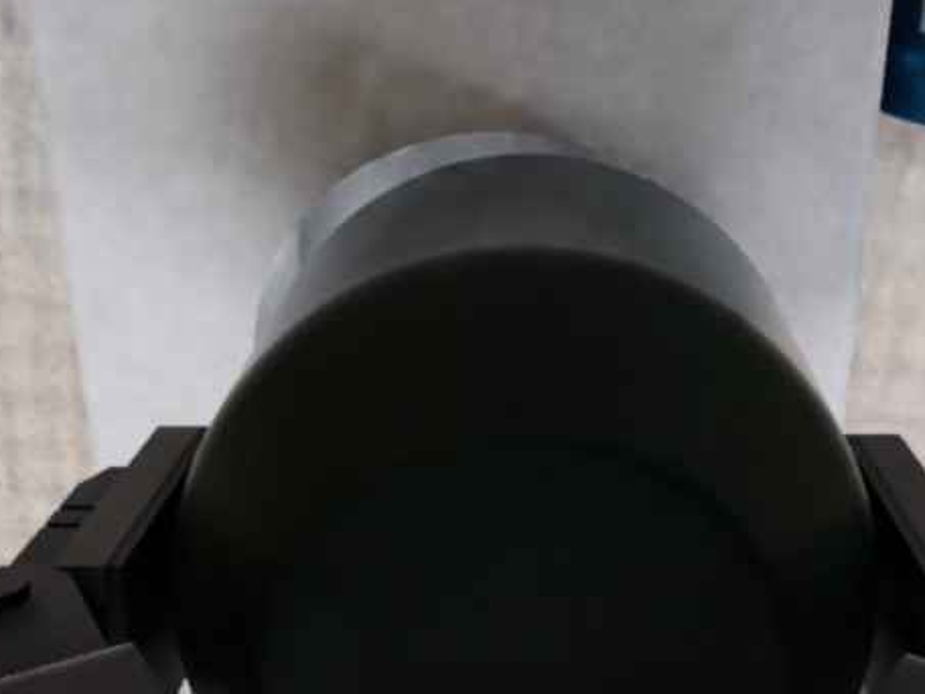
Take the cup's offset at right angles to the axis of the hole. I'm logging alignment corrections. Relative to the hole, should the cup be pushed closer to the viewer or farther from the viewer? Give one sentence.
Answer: It should be pushed farther from the viewer.

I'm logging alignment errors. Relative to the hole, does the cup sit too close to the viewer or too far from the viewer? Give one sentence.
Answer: It sits too close to the viewer.

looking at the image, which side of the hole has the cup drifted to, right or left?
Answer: right

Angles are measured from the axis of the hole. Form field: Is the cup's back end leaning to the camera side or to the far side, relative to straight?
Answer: The back end leans 13° to the camera side.
